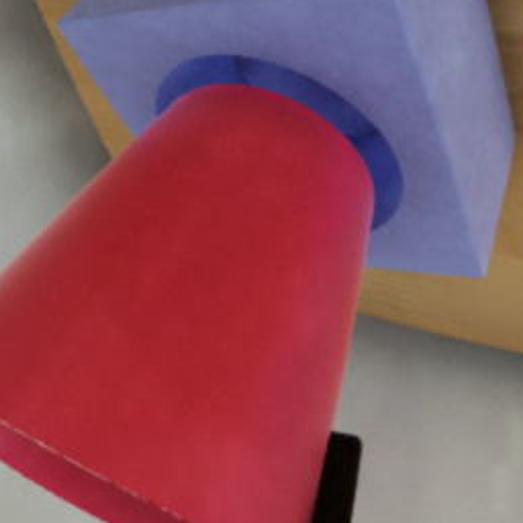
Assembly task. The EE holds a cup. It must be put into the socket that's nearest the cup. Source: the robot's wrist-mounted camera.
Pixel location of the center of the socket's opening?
(272, 158)

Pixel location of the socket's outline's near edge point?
(314, 79)

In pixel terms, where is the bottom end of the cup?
(262, 175)

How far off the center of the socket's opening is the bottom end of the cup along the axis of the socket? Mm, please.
6.3 mm

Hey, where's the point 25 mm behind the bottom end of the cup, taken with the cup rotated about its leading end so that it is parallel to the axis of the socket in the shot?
(217, 259)

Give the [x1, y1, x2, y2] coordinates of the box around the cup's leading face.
[159, 83, 375, 250]

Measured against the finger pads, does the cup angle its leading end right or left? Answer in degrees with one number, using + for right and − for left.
7.7

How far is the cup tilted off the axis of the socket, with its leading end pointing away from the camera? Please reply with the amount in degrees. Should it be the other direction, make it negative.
7.4

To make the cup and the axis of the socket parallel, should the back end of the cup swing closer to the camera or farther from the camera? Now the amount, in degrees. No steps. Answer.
7.4° farther

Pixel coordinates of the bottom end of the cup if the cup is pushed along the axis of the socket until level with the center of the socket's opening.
(272, 156)
